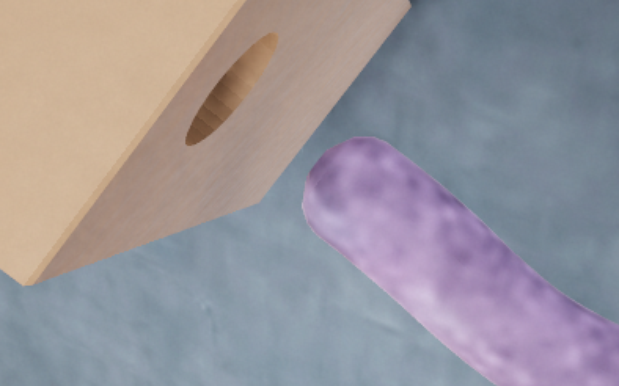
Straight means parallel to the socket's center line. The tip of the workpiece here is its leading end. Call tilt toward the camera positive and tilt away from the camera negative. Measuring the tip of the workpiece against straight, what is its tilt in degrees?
+4°

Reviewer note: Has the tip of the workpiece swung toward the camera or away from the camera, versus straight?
The tip has swung 4° toward the camera.

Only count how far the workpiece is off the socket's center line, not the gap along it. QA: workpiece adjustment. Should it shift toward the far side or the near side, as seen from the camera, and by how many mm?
Near side, 3 mm

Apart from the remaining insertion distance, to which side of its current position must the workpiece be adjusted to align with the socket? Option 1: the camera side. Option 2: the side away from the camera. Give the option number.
1
